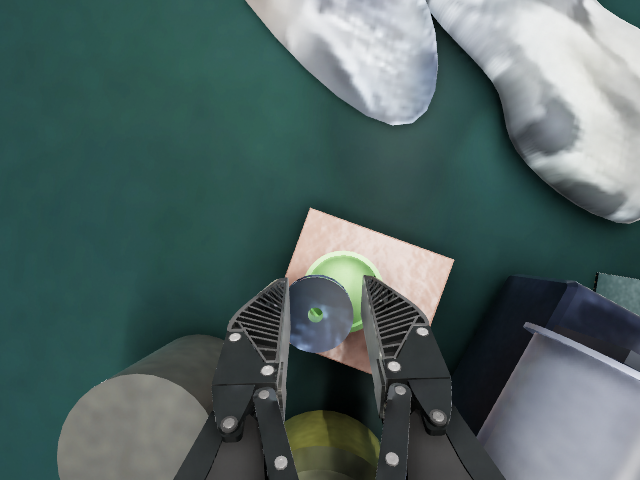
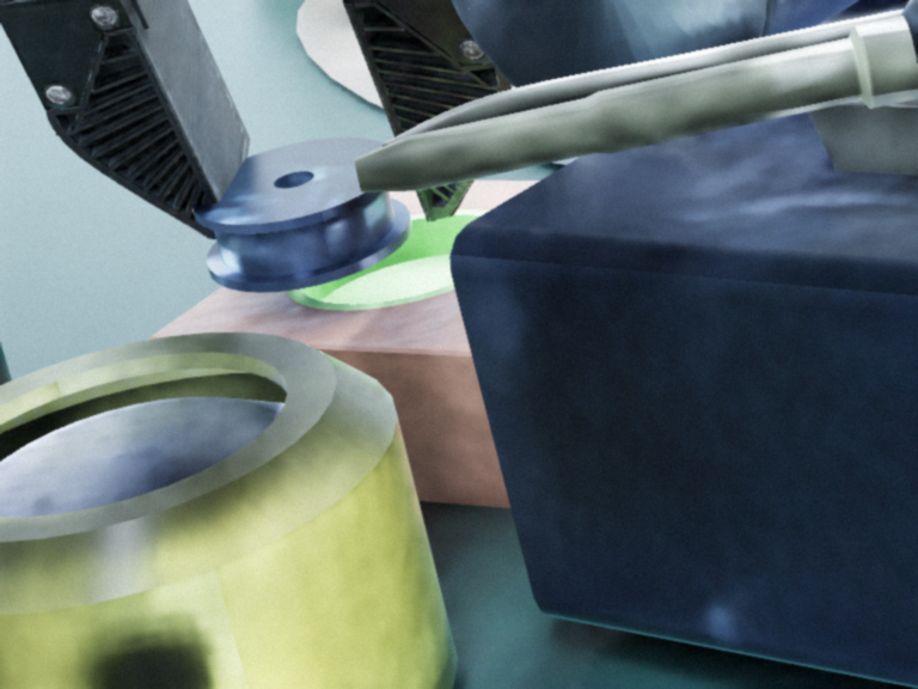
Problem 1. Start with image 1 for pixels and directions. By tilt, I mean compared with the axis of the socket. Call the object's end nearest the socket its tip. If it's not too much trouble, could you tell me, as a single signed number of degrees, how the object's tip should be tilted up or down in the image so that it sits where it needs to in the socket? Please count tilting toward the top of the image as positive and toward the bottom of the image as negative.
-2°

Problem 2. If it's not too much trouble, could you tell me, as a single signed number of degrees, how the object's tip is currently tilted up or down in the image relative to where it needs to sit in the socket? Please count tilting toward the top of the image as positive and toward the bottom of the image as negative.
+2°

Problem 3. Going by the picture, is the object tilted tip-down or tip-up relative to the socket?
tip-up

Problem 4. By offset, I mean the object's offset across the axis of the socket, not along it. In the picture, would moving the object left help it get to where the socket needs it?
No

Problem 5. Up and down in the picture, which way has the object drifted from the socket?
Down
